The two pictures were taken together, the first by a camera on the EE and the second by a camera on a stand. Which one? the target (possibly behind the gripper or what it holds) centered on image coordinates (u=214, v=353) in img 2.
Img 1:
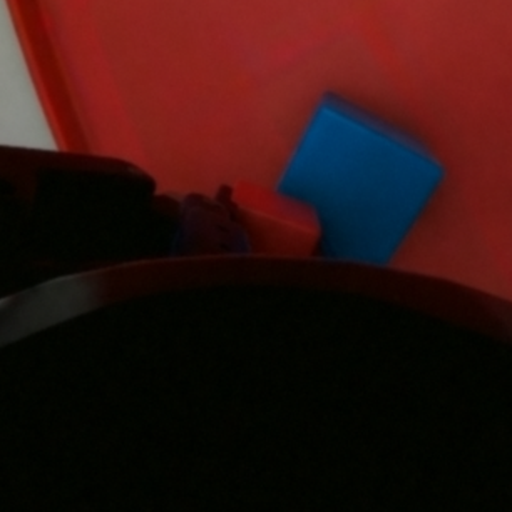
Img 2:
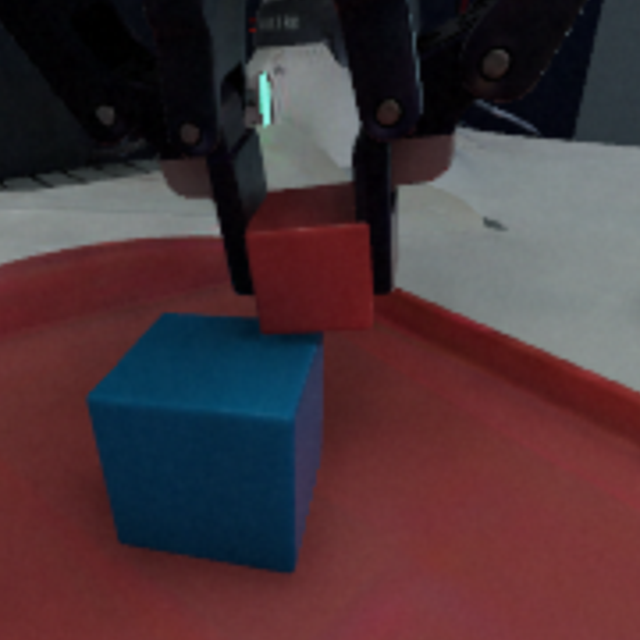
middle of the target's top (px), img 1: [352, 198]
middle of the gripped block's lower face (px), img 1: [263, 228]
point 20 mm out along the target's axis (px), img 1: [353, 219]
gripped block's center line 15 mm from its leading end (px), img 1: [261, 242]
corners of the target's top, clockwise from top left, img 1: [321, 104], [447, 172], [376, 281], [260, 224]
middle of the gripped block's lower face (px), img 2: [318, 305]
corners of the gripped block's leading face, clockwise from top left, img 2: [272, 284], [370, 277], [373, 331], [260, 337]
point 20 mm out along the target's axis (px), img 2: [208, 280]
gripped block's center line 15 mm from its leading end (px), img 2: [313, 256]
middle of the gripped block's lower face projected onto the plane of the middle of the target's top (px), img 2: [318, 321]
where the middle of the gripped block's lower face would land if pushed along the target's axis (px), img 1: [265, 223]
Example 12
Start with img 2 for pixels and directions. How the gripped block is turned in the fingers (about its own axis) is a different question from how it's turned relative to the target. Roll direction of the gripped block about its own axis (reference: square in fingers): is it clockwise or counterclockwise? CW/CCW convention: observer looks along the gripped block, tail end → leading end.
counterclockwise
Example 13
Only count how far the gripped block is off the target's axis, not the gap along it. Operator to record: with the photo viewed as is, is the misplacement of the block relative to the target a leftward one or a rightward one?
Rightward
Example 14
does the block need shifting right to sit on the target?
no
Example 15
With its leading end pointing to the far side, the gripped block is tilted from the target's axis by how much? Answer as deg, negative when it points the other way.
6.7
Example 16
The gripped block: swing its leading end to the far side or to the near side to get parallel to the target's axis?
near side
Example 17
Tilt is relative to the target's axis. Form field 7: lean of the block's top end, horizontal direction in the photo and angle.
Left, 5.9°
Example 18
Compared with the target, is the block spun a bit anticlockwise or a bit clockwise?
anticlockwise
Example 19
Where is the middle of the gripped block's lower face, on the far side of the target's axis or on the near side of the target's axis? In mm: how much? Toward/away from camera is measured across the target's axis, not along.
far side, 17.4 mm
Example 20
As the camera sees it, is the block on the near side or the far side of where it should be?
the far side
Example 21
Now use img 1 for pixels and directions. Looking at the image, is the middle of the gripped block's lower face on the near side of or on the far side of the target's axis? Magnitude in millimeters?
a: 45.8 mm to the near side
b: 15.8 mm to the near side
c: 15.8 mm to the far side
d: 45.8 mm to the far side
c
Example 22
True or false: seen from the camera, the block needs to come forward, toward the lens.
True
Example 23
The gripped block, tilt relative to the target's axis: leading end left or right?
left
